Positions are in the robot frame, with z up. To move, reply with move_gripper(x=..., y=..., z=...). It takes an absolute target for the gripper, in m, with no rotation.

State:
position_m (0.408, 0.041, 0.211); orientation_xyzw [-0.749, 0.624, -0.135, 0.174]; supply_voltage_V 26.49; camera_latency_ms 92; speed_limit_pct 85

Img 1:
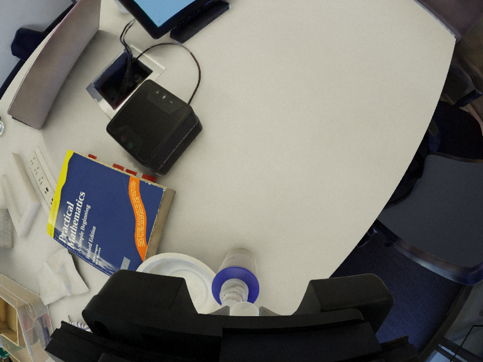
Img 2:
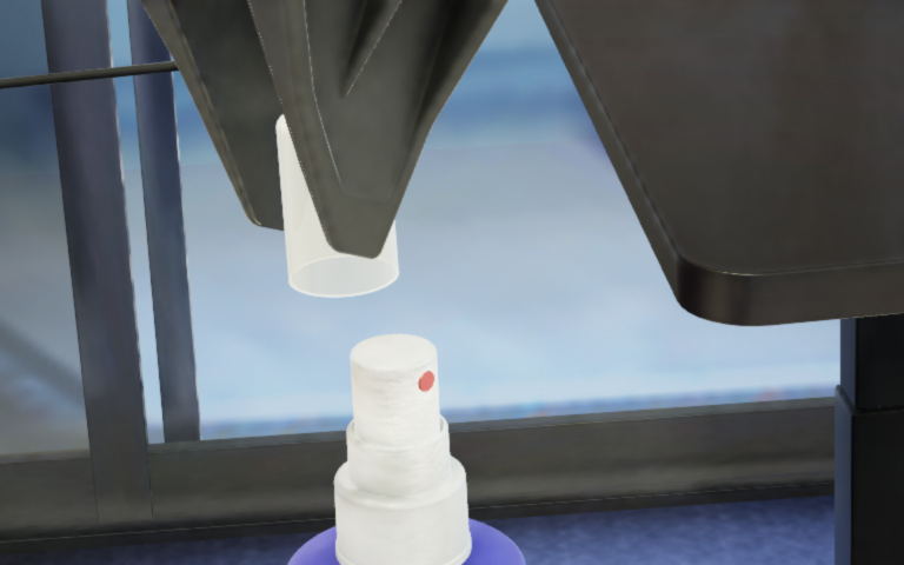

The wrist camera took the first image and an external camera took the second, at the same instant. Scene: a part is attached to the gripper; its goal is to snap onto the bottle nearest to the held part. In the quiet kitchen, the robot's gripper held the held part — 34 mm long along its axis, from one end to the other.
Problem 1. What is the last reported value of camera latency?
92 ms

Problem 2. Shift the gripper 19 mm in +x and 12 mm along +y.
move_gripper(x=0.427, y=0.053, z=0.211)
